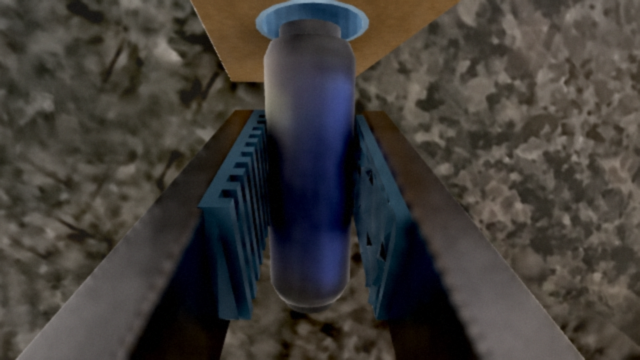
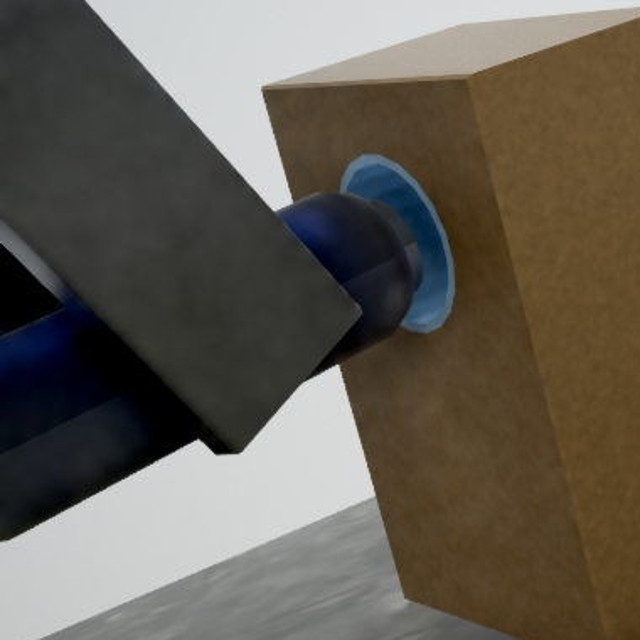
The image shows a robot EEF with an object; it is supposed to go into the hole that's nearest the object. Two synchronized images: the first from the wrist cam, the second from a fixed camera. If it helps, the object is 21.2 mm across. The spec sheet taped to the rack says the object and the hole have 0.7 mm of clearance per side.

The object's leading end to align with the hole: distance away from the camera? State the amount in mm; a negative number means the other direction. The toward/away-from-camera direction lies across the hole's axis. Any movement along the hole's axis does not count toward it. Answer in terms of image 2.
-1

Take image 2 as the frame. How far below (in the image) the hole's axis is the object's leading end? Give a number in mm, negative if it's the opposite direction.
0

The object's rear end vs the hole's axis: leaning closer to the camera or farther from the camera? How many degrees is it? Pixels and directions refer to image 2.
1° farther

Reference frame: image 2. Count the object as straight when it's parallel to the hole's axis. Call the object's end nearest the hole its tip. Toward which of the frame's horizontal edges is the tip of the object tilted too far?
Toward the top edge

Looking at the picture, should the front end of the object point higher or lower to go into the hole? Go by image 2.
lower

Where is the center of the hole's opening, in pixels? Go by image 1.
(312, 27)

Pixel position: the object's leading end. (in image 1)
(310, 30)

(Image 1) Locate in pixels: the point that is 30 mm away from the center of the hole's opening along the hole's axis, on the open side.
(314, 159)

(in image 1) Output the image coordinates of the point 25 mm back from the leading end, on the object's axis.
(310, 140)

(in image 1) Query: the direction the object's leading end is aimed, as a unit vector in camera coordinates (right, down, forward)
[0.01, -0.98, -0.20]

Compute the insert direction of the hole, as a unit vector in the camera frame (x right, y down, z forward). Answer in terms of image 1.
[-0.01, -0.99, -0.13]

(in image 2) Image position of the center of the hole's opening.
(395, 244)

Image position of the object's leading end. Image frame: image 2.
(389, 246)

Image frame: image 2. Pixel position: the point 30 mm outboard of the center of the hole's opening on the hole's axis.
(200, 323)

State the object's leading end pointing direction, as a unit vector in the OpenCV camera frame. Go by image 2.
[0.70, -0.40, 0.60]

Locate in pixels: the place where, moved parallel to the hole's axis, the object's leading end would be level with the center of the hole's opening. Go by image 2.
(393, 245)

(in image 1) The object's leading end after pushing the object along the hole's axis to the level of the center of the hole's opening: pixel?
(310, 27)
